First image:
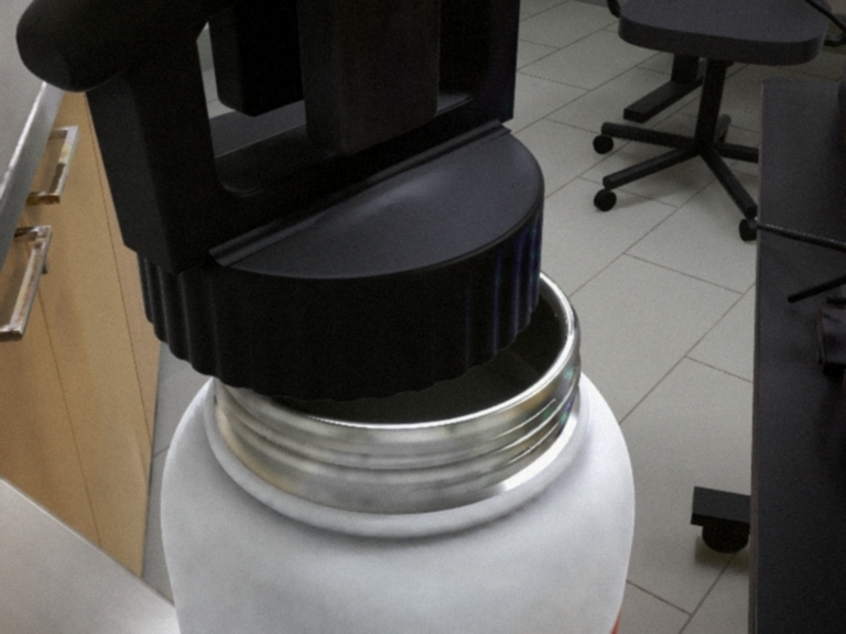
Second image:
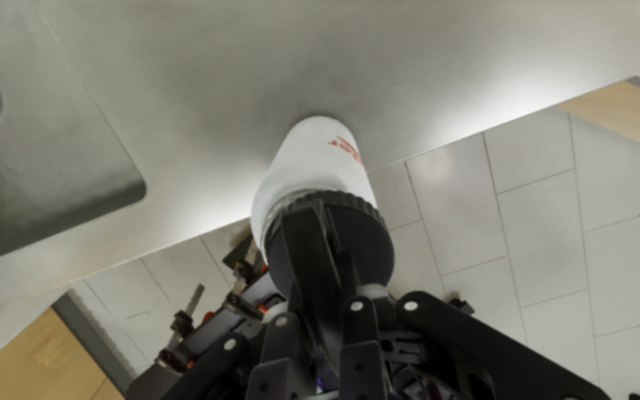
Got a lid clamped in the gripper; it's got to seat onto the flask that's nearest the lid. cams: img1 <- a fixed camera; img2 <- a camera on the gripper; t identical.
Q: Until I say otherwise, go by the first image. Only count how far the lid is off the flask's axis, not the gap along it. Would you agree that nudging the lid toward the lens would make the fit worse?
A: No

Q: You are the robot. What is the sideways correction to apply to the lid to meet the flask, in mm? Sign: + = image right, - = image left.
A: +9 mm

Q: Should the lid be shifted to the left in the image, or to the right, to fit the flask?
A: It should be shifted to the right.
